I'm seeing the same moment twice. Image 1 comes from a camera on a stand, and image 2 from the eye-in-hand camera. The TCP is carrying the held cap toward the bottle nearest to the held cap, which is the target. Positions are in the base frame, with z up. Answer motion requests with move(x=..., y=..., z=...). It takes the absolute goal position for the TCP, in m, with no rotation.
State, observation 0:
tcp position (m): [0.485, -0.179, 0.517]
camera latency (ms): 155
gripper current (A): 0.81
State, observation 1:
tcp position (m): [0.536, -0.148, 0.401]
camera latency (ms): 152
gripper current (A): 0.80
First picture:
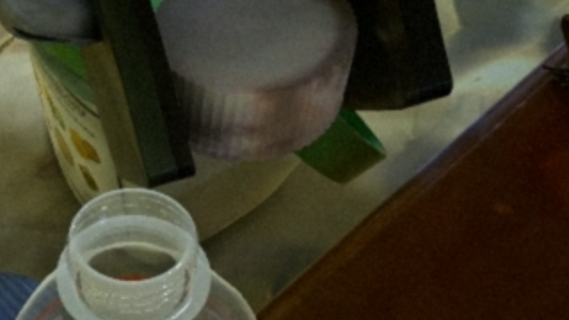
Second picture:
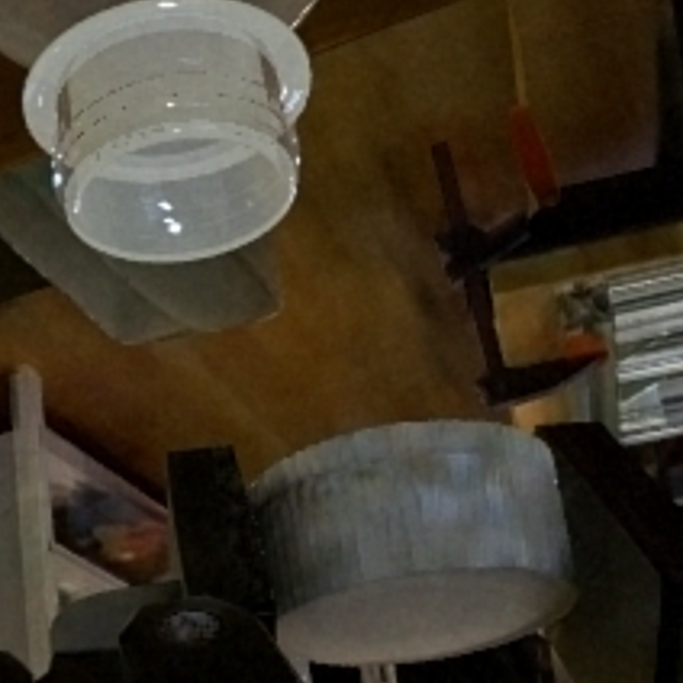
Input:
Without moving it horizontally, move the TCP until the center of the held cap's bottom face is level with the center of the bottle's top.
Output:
move(x=0.536, y=-0.148, z=0.367)

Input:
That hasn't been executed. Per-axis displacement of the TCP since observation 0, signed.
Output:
[0.051, 0.031, -0.116]

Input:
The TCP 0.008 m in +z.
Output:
move(x=0.536, y=-0.148, z=0.409)
